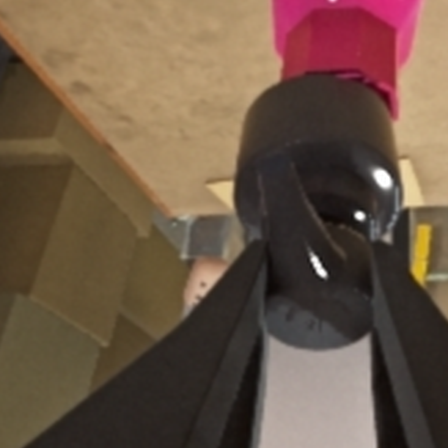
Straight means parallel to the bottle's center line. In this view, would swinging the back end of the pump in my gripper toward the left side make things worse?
No

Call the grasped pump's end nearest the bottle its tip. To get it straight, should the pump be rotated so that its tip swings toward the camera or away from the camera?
Toward the camera

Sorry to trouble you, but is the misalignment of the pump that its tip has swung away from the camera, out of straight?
Yes

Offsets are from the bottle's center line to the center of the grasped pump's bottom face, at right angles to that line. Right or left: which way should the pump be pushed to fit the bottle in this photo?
It should be pushed to the right.

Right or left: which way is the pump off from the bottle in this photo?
It's off to the left.

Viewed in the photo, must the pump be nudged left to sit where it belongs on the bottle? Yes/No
No
